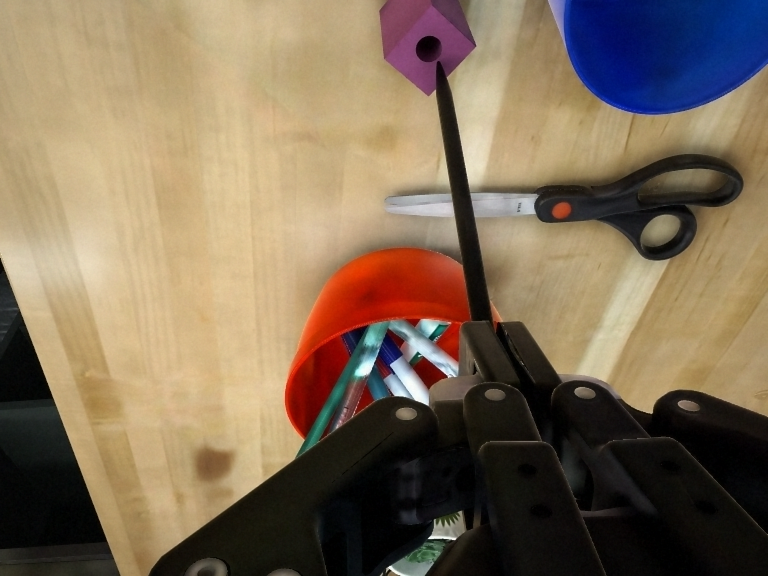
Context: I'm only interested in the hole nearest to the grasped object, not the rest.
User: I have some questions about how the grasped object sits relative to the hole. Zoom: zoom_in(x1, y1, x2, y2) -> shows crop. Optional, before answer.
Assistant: zoom_in(380, 0, 480, 100)
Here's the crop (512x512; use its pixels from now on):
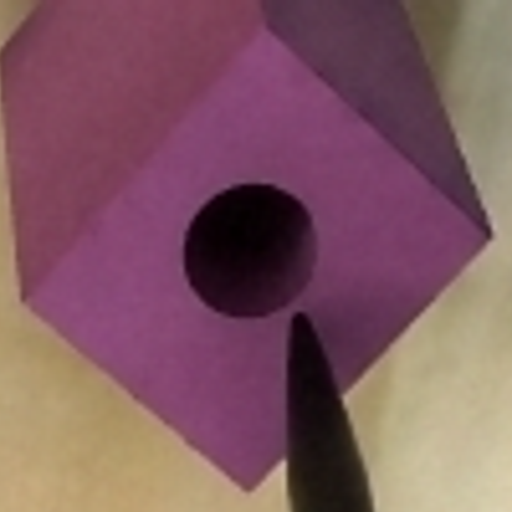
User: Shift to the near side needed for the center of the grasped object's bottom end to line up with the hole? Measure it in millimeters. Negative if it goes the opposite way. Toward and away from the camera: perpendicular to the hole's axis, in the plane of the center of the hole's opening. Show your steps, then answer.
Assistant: Leading end at (300, 321), hole at (250, 251)
Gap along the axis ≈ 0.5 mm
Pushed straight in, it lands at (299, 318)
Its miss has a component of 78.2 px to the far side
Scale that way ≈ 12.6 px/mm
Offset = 78.2 / 12.6 = 6.2 mm
Final answer: +6.2
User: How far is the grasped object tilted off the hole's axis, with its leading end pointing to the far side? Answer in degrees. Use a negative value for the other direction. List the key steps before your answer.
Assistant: If it were straight, the grasped object would be seen about 23° from end-on
It's seen about 34° from end-on
Its back end leans 34 - 23 = 11° to the far side, so its leading end points to the near side
Final answer: -11
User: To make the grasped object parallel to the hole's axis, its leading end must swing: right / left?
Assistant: left
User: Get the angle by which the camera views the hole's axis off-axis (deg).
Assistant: 22
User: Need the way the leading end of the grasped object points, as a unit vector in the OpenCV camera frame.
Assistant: [-0.05, -0.80, 0.60]
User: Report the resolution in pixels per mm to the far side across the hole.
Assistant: 12.8
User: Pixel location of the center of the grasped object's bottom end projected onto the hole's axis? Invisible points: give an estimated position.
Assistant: (251, 254)
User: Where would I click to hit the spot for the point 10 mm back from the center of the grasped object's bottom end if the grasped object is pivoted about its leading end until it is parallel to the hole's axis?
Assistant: (313, 373)
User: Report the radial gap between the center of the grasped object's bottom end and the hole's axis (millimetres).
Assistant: 6.6
